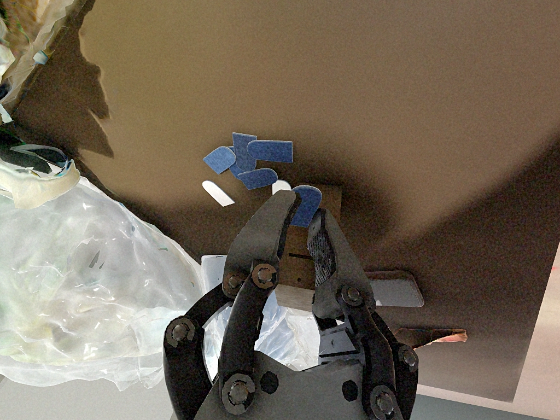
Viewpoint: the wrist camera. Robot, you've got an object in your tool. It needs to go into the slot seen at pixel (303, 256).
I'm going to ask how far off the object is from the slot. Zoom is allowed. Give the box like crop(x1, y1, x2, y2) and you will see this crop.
crop(220, 140, 360, 280)
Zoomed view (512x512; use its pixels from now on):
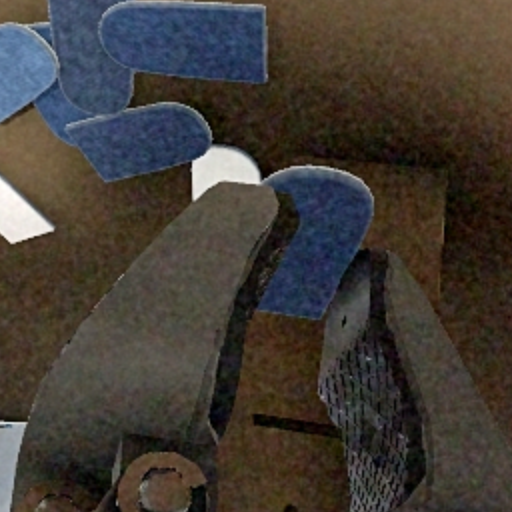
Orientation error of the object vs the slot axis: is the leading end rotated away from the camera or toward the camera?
away
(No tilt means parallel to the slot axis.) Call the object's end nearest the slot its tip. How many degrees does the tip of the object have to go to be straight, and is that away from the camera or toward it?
6°, toward the camera
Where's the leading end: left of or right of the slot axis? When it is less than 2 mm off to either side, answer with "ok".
left
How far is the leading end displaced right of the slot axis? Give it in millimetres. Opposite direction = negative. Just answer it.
-6.6
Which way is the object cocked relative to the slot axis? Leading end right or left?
left
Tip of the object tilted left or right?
Left
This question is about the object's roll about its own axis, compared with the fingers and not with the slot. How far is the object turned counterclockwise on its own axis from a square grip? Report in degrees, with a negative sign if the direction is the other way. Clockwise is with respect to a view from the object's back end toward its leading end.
+1
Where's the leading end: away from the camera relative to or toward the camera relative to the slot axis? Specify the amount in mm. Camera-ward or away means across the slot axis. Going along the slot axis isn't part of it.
8.4 mm away
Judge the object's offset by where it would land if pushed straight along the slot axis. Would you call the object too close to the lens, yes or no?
No
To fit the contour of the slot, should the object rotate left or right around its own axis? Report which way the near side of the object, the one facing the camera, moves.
left
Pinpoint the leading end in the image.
x=265, y=307
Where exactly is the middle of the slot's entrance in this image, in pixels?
x=304, y=426
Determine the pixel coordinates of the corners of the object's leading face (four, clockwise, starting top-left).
x=209, y=294, x=320, y=312, x=320, y=321, x=208, y=303
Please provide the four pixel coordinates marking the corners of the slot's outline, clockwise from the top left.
x=252, y=412, x=360, y=429, x=358, y=441, x=250, y=424
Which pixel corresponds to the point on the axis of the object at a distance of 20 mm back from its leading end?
x=296, y=241
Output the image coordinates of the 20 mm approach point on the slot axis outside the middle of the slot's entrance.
x=305, y=368
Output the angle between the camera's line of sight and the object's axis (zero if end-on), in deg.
33
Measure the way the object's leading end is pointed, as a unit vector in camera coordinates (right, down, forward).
[-0.19, 0.55, 0.81]
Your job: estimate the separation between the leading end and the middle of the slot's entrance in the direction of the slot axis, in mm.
25.9
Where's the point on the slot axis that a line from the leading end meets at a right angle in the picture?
x=305, y=348
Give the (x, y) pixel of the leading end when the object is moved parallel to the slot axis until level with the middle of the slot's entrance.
x=268, y=388
